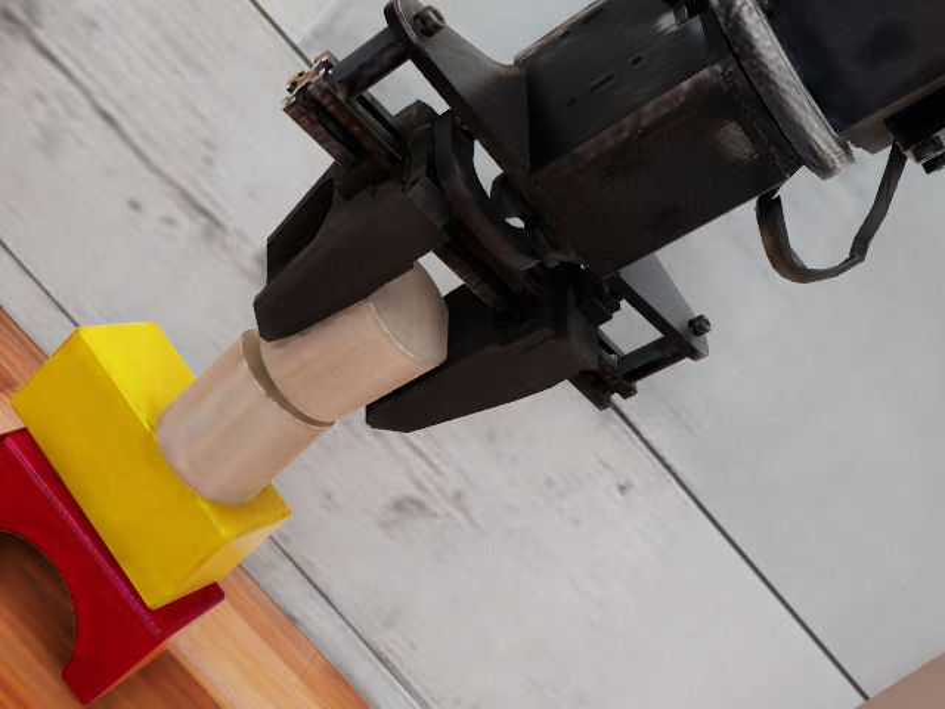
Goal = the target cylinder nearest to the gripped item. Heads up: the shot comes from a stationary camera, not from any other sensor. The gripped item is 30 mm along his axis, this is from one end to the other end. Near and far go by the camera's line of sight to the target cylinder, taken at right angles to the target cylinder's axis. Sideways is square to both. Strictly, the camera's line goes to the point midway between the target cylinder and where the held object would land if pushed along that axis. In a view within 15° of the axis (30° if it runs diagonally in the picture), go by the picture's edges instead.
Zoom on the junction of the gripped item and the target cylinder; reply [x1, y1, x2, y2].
[190, 180, 470, 460]
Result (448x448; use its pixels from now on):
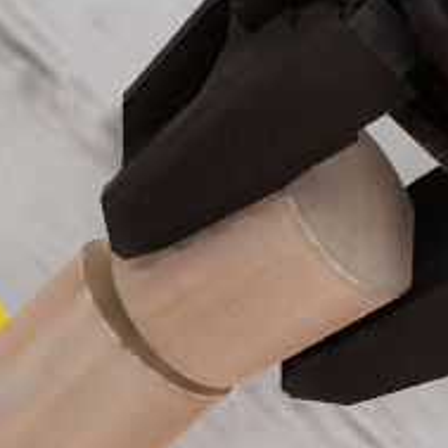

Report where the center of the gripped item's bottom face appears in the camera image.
(186, 292)

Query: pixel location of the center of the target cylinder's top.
(162, 315)

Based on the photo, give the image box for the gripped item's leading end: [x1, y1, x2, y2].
[106, 197, 260, 389]

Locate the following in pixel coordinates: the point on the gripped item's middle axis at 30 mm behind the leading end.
(352, 193)

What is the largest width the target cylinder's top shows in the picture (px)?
208 px

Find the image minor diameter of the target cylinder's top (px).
91 px

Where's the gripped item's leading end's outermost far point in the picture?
(232, 254)

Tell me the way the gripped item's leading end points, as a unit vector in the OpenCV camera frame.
[-0.78, 0.43, 0.46]

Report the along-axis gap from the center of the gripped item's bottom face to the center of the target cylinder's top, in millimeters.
5 mm

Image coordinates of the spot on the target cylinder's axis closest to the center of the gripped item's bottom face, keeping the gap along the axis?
(187, 291)

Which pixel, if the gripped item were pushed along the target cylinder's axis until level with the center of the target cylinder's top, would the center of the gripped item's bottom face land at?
(161, 315)

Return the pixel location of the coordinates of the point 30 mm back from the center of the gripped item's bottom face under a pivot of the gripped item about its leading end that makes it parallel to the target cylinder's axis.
(340, 150)

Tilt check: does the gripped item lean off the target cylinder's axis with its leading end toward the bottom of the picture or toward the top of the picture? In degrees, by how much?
up, 10°

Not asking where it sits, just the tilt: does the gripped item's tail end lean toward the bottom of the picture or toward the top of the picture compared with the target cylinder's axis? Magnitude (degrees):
down, 10°

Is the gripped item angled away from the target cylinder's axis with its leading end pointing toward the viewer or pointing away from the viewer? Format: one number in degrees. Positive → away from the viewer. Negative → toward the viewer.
11

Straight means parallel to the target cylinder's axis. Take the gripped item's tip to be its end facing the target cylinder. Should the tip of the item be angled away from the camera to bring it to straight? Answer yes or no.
no

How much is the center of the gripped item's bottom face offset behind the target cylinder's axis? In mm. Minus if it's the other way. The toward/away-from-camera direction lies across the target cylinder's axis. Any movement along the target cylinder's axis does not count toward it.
0
